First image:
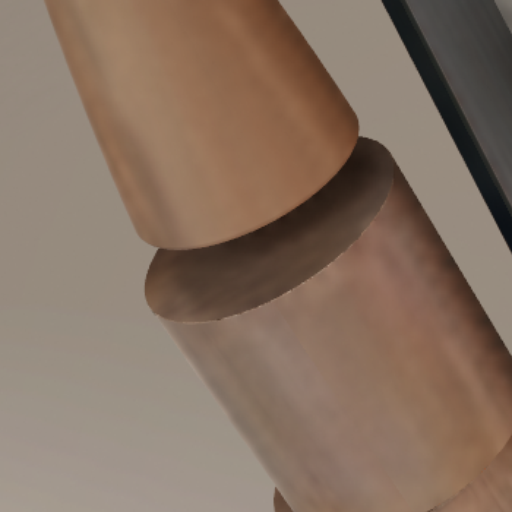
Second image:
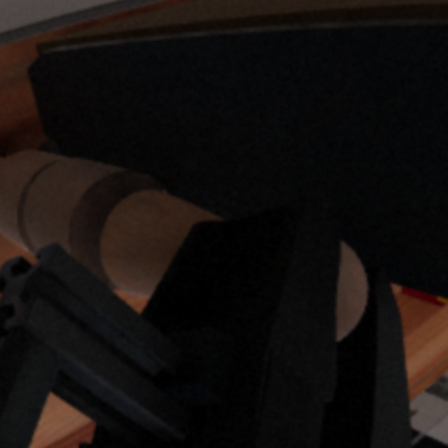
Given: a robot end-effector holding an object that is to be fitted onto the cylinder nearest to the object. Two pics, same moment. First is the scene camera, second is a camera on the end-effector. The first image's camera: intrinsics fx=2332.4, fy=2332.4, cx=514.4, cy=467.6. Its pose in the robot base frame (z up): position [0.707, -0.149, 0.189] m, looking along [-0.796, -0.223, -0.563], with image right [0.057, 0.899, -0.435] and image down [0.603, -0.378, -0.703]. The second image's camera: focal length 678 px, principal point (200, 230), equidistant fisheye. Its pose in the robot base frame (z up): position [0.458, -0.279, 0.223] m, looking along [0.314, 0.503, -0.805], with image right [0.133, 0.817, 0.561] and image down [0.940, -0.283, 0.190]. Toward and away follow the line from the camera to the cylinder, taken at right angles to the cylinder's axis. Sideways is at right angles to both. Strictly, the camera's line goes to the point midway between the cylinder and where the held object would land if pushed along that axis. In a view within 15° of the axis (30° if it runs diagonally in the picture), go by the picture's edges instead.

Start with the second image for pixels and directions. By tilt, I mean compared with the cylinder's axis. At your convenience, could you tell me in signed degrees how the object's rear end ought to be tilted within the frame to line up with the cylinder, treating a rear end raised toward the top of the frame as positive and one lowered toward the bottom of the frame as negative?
-3.5°

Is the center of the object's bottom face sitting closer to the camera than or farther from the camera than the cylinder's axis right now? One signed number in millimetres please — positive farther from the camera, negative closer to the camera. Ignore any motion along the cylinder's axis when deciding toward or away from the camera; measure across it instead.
2.4

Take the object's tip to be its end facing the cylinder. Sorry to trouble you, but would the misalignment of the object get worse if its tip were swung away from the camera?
No

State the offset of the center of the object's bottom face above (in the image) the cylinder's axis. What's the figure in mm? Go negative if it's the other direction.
-0.5
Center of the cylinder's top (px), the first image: (267, 226)
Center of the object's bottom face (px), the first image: (247, 175)
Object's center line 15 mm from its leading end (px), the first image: (177, 46)
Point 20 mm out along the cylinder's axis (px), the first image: (163, 66)
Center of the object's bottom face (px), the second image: (145, 242)
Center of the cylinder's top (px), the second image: (124, 231)
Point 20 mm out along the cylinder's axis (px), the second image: (168, 249)
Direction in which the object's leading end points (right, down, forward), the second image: [-0.61, -0.14, 0.78]
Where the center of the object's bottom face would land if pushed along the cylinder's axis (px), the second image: (131, 236)
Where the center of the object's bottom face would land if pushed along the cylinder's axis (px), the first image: (281, 228)
